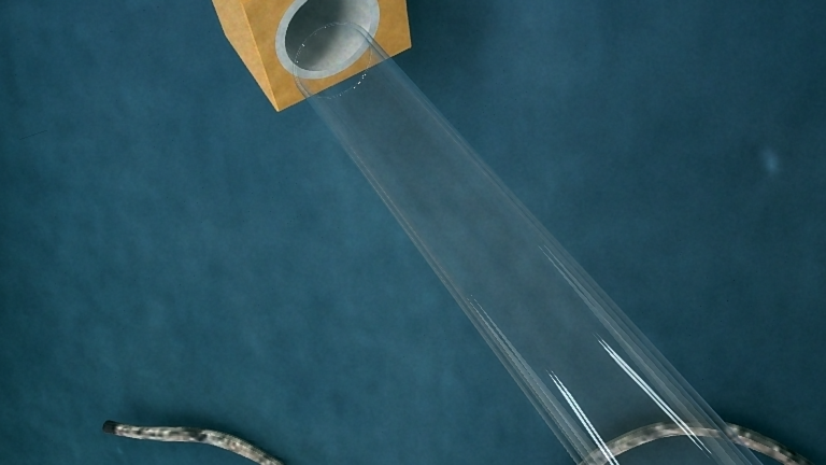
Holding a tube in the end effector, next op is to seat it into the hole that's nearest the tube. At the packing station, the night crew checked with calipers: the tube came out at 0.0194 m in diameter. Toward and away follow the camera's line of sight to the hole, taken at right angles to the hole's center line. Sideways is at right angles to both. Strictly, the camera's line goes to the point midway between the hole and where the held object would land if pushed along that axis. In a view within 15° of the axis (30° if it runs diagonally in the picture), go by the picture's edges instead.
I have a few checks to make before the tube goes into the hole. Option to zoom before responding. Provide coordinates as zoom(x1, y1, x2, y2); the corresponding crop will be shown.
zoom(200, 0, 630, 430)
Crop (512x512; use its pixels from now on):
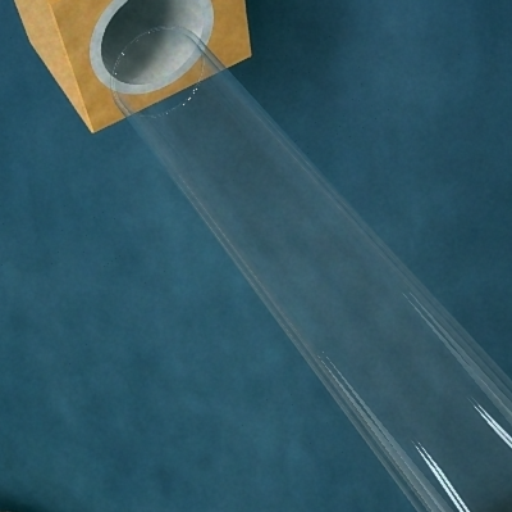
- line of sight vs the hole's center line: 44.4°
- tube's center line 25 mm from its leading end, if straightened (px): (225, 159)
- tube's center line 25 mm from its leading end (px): (221, 149)

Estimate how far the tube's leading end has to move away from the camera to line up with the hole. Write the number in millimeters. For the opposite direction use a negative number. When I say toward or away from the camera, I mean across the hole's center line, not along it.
-2.3

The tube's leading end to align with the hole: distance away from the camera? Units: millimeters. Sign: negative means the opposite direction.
-2.3
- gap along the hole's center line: 5.5 mm

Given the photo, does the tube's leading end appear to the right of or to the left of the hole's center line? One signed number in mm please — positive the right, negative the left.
-3.3

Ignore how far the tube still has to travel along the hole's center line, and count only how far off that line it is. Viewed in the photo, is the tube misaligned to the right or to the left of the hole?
Left
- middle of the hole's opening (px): (153, 37)
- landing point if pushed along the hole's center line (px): (145, 55)

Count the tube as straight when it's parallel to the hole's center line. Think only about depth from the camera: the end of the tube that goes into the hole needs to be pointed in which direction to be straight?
Toward the camera
